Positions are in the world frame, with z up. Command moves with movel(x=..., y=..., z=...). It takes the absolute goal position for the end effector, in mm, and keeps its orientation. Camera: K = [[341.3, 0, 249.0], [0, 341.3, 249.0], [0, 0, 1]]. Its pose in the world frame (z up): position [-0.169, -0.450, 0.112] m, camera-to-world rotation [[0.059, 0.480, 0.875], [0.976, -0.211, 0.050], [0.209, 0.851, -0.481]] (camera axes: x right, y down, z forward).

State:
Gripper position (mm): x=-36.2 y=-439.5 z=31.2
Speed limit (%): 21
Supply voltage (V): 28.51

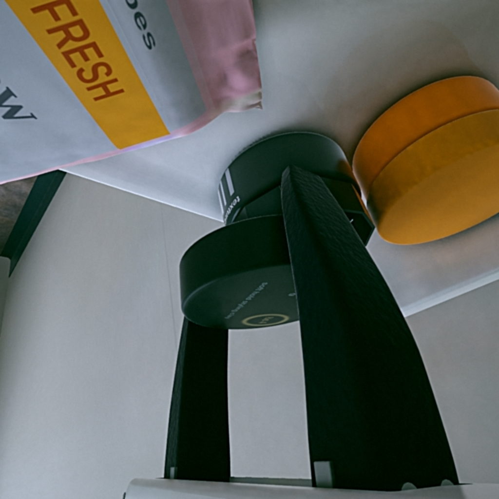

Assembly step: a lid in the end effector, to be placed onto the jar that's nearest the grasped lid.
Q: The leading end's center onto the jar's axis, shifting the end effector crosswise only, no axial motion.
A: movel(x=-29.6, y=-419.2, z=31.2)
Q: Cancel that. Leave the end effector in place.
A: movel(x=-36.2, y=-439.5, z=31.2)
